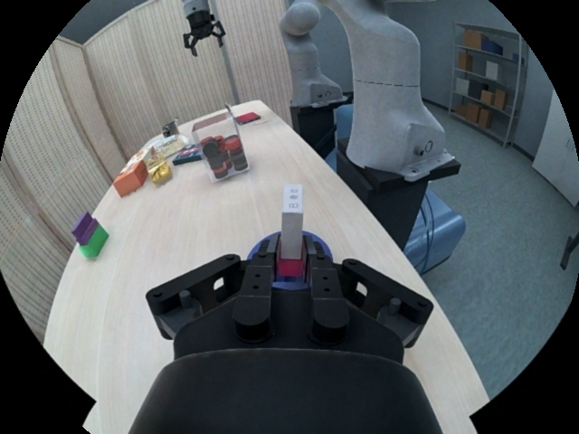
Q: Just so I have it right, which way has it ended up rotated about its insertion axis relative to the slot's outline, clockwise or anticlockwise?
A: Anticlockwise
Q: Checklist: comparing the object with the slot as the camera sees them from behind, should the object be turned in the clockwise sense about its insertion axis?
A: Yes
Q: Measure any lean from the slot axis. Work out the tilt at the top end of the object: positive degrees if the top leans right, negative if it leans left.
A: +11°
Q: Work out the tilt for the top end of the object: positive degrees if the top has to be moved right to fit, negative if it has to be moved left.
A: -11°
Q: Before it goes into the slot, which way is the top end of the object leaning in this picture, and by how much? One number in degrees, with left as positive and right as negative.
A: -11°
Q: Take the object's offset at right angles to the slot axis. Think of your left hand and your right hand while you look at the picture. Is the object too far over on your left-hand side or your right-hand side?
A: It's too far over on the right-hand side.
